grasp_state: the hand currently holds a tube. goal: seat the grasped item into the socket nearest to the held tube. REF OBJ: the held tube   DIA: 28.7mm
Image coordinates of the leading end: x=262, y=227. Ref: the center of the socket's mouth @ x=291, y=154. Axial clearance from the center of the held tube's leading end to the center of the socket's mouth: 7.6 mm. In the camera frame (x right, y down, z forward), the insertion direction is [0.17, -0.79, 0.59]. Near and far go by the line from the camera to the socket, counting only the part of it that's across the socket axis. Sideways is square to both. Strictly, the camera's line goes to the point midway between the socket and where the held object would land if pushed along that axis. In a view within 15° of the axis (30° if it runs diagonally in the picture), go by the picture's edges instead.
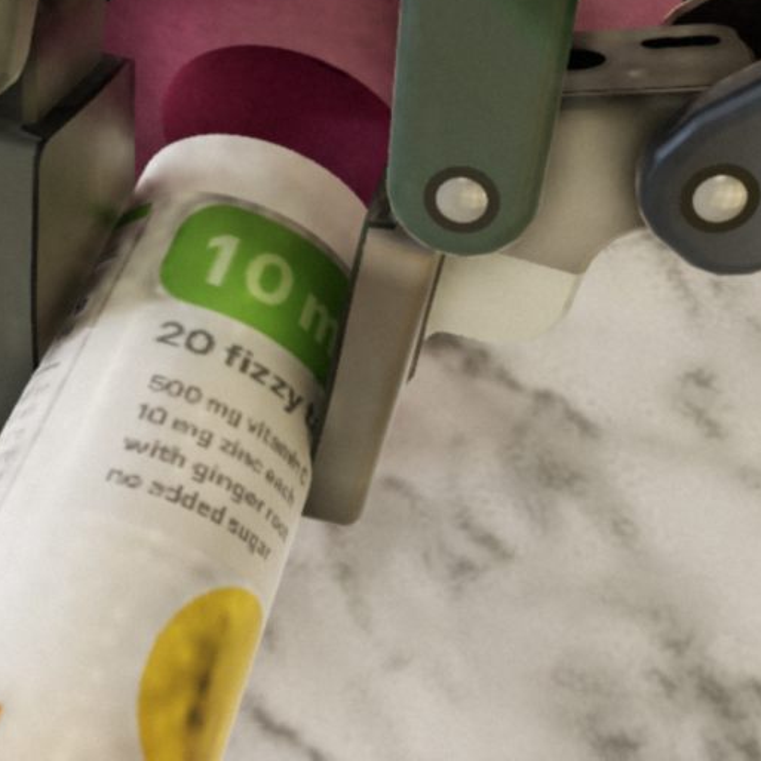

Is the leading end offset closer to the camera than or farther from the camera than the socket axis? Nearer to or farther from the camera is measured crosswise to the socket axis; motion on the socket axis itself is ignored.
Farther
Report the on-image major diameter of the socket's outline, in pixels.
273
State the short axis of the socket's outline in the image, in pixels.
179
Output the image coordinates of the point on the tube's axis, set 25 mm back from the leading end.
x=187, y=406
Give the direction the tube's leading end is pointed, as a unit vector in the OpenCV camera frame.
[0.17, -0.79, 0.59]
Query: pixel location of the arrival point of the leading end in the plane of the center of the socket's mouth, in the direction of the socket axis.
x=281, y=182
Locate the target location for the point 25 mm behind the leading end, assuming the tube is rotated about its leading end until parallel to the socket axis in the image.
x=187, y=406
